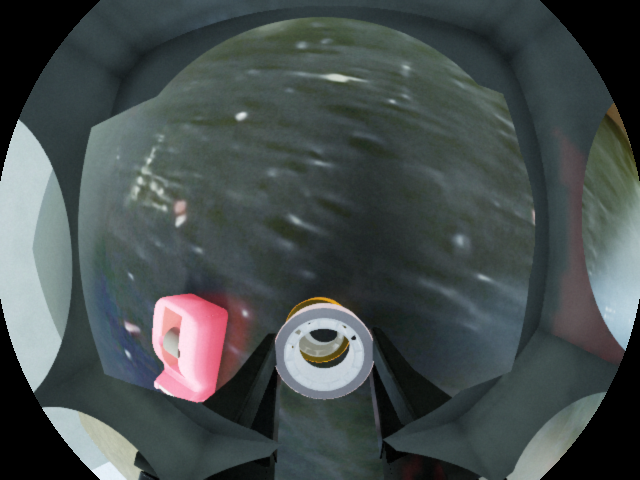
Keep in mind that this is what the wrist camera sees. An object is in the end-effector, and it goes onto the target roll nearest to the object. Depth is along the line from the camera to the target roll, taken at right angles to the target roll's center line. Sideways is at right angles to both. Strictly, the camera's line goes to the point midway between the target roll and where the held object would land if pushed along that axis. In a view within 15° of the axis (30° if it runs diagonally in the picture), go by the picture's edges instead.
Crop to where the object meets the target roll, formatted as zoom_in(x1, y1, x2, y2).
zoom_in(260, 260, 430, 430)
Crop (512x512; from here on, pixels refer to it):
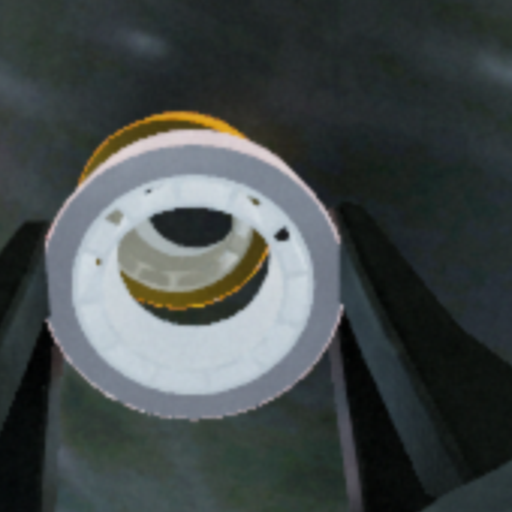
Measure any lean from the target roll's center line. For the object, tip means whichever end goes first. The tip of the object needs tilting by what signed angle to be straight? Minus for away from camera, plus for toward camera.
+4°
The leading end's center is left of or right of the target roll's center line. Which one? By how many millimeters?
7.6 mm right
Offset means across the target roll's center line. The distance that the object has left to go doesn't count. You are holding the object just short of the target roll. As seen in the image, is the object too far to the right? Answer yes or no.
Yes
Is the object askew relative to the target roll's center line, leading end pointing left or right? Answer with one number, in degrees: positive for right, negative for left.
-7
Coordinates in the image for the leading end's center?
(193, 257)
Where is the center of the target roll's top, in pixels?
(172, 215)
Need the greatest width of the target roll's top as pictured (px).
202
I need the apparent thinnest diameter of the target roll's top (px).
190
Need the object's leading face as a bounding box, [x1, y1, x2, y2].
[62, 130, 324, 372]
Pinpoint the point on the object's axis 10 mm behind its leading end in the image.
(193, 275)
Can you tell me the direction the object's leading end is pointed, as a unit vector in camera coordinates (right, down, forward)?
[0.03, 0.18, 0.98]
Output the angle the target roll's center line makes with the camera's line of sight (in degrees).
17
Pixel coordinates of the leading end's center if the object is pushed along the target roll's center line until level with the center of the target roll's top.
(214, 218)
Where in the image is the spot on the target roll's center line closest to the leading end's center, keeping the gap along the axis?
(142, 253)
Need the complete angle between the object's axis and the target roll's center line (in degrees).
8
